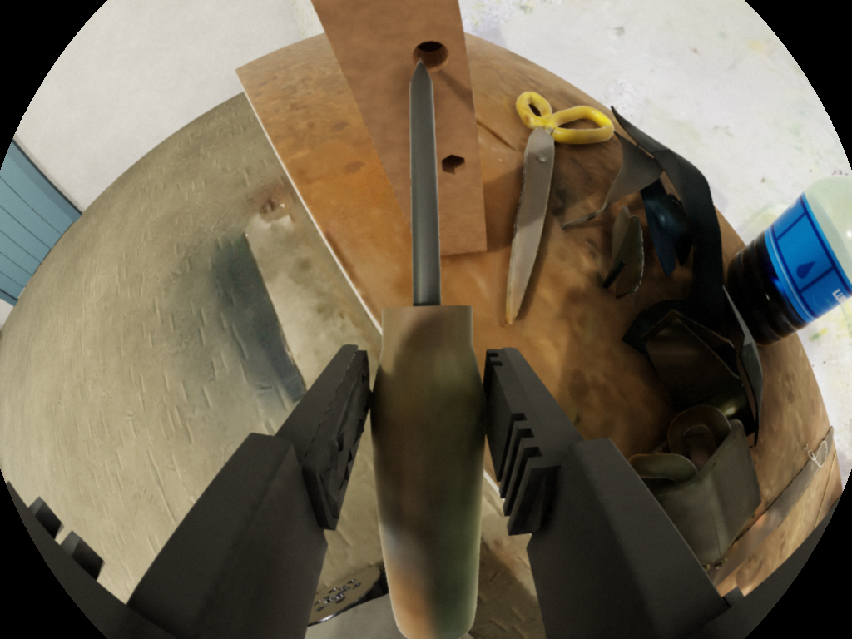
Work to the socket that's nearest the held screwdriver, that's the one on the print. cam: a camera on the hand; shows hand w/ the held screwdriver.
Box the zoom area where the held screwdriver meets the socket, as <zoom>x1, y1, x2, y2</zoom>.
<zoom>340, 10, 470, 140</zoom>
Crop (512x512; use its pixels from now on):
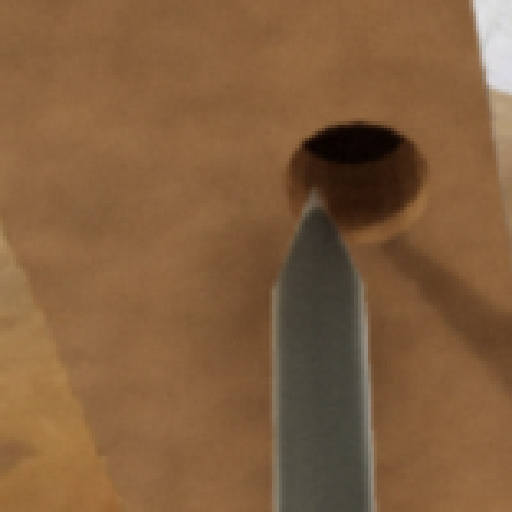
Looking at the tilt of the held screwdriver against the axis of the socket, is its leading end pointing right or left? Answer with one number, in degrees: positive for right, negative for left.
0
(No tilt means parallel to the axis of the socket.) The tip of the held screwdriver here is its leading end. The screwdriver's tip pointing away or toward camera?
toward
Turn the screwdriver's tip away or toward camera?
away
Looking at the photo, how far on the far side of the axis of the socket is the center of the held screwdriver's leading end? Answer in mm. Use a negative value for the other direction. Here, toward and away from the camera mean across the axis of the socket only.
-0.5
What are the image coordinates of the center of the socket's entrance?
(357, 184)
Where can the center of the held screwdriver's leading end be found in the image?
(315, 181)
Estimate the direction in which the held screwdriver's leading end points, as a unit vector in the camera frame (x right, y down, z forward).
[-0.03, -1.00, 0.00]
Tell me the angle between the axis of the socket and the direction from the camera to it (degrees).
20
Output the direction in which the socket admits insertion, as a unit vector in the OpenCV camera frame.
[-0.01, -0.93, 0.37]
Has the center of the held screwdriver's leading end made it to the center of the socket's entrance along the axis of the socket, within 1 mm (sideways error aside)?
yes
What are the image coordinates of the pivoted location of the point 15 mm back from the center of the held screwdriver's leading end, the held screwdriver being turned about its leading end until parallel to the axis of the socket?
(315, 255)
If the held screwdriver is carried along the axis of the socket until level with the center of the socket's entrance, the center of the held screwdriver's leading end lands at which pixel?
(315, 180)
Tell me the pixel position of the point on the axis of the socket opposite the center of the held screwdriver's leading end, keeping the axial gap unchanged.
(357, 185)
